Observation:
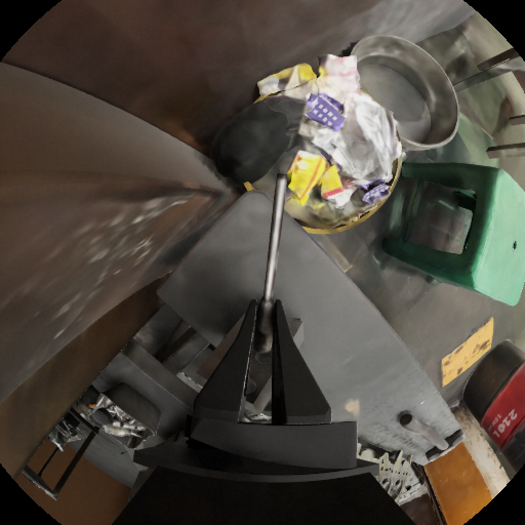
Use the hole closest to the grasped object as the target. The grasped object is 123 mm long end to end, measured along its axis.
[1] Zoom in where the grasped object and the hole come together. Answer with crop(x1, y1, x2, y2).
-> crop(210, 270, 320, 380)
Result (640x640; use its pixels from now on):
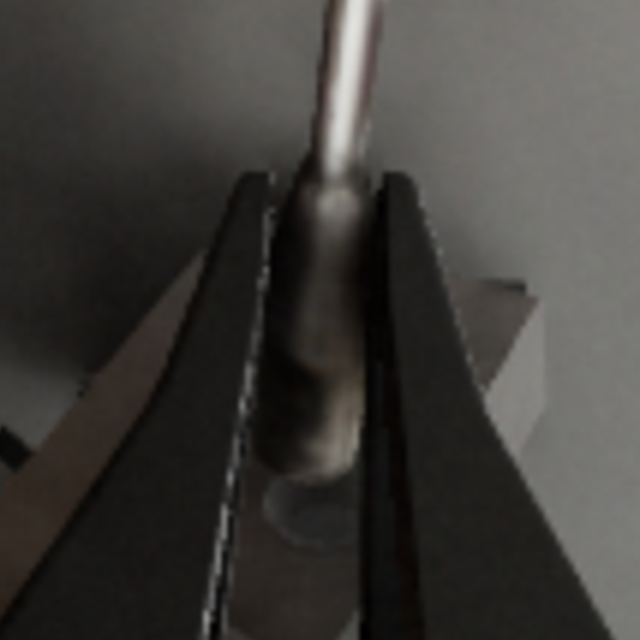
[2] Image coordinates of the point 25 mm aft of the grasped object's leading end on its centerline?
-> (317, 315)
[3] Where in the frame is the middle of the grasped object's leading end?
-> (299, 445)
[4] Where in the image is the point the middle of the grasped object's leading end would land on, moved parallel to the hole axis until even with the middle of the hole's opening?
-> (309, 482)
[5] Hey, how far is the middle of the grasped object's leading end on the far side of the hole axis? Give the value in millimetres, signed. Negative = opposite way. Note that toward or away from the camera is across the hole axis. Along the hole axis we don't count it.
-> 4
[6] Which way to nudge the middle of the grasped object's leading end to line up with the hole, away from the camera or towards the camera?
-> towards
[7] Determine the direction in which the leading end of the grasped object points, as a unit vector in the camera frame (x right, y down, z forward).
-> [-0.09, 0.86, 0.50]
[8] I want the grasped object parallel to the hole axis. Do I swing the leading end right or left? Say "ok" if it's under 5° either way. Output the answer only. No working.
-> right
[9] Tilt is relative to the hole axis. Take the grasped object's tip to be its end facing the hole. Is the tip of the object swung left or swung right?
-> It's swung left.
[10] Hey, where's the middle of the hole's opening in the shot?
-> (318, 505)
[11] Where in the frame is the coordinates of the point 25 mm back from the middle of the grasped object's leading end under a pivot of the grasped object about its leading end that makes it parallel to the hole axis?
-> (266, 325)
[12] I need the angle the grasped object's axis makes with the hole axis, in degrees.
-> 14
